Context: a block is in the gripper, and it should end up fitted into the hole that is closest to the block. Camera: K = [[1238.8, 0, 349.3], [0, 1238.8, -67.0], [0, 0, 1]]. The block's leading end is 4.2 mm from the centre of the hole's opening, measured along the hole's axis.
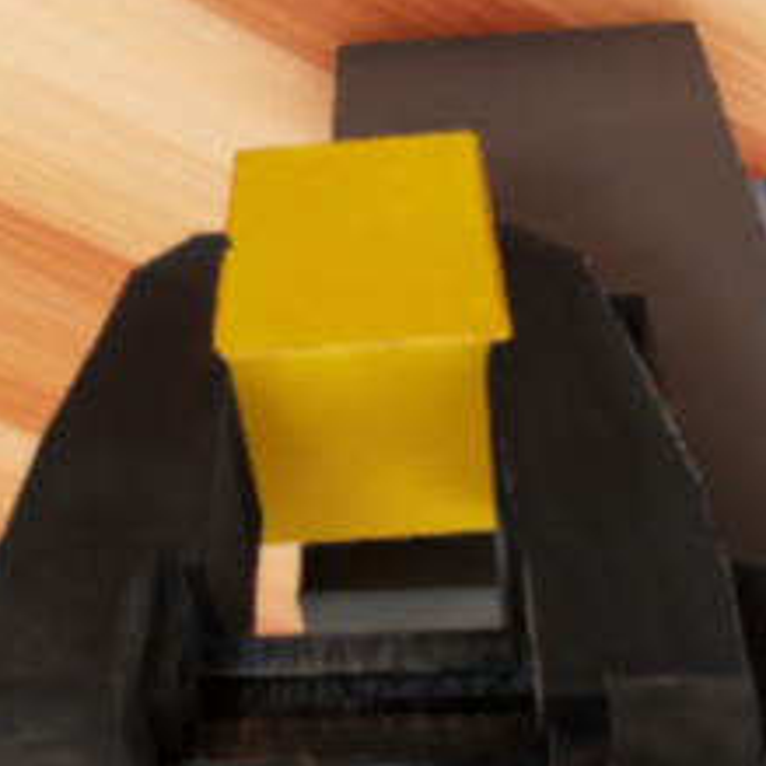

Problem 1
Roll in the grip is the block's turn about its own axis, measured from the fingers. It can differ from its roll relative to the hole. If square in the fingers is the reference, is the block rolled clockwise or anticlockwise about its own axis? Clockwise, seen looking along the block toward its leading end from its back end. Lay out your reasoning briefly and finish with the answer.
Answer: Across its leading end, its midline runs from (261, 428) to (506, 410)
Square in the fingers, that would run from (262, 425) to (506, 414)
So it's rolled about 2° anticlockwise
So: anticlockwise

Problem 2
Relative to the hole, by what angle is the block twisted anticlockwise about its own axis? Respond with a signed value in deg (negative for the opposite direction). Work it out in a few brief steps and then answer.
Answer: Across its leading end, its midline runs from (261, 428) to (506, 410)
Matched to the hole, that would run from (262, 424) to (506, 415)
So it's rolled about 2° anticlockwise
So: +2

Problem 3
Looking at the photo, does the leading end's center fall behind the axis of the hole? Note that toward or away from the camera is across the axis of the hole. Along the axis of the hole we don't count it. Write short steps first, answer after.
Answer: Leading end at (383, 419), hole at (546, 398)
Gap along the axis ≈ 4.2 mm
Pushed straight in, it lands at (387, 443)
Its miss has a component of 32.3 px toward the viewer
Scale that way ≈ 7.34 px/mm
Offset = 32.3 / 7.34 = 4.4 mm
So: no

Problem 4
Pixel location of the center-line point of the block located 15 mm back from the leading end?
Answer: (371, 327)

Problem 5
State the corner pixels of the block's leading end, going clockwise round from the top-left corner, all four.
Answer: (268, 327), (492, 309), (522, 531), (254, 549)

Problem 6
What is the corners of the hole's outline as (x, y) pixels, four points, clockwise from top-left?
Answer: (423, 305), (647, 293), (695, 512), (427, 522)

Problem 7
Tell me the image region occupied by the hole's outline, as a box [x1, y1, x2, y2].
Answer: [423, 293, 695, 522]

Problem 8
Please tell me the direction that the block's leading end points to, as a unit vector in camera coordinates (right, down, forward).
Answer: [0.10, 0.86, 0.50]

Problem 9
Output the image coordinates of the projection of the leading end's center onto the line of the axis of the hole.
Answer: (545, 374)

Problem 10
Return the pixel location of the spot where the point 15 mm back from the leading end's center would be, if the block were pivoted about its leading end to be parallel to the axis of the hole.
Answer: (369, 329)
